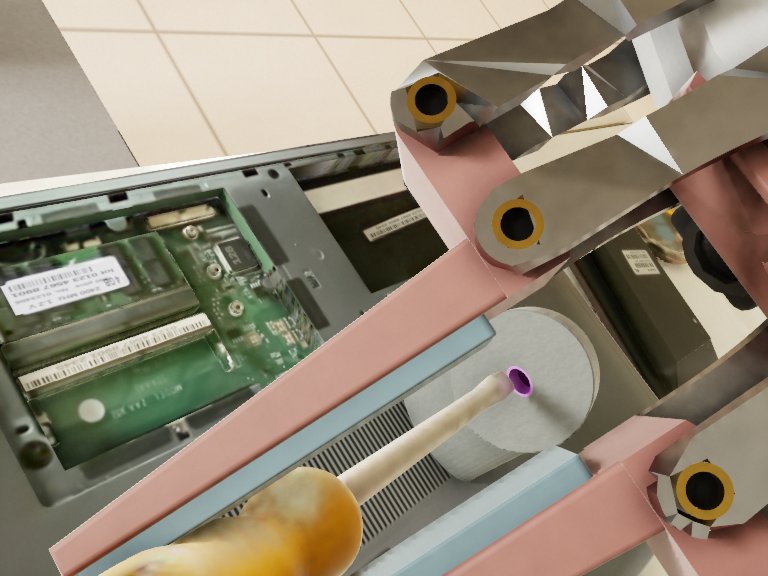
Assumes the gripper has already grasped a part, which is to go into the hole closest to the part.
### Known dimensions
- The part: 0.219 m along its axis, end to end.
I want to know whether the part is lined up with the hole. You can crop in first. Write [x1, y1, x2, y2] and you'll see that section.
[460, 330, 560, 430]
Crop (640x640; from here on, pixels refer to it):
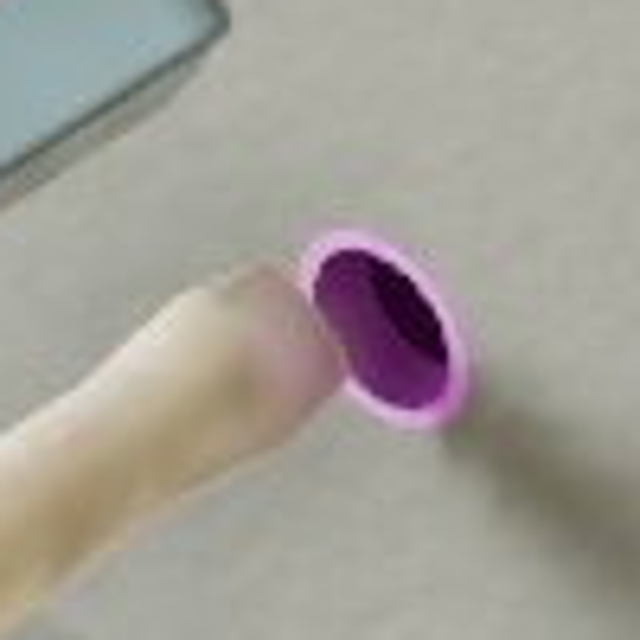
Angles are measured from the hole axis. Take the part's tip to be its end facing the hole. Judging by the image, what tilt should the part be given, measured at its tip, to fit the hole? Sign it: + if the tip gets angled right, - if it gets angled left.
-3°
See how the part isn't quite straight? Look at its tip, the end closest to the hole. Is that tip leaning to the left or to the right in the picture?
Right
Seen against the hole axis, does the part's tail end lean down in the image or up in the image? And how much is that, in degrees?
down, 3°
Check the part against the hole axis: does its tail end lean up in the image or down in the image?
down
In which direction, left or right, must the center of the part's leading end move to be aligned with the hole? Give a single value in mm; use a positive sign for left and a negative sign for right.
-3.3
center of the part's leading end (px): (305,319)
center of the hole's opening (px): (381,329)
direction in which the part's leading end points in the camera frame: [0.40, -0.06, 0.91]
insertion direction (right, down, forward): [0.36, -0.01, 0.93]
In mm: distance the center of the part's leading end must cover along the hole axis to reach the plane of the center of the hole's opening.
Can't tell exactly from nearly end-on: roughly 0 to 25 mm. A look from the side would help.
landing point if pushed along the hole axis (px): (319,309)
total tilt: 4°
